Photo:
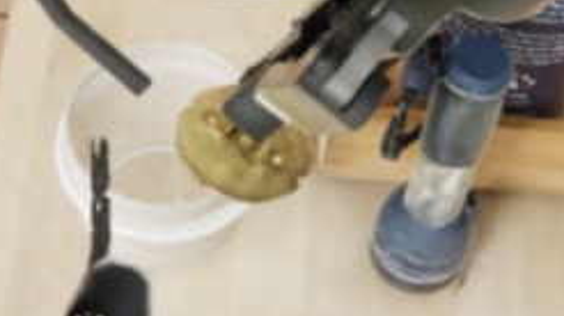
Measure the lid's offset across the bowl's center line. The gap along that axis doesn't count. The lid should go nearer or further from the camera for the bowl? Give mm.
Further, 12.4 mm.
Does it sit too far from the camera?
No.
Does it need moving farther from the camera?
Yes.
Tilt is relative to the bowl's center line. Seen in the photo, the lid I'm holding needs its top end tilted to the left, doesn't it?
Yes
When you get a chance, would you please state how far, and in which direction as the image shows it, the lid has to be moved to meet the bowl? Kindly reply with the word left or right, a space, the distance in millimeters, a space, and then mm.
left 34.7 mm
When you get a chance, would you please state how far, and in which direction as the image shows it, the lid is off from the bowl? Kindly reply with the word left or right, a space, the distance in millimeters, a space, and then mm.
right 34.7 mm
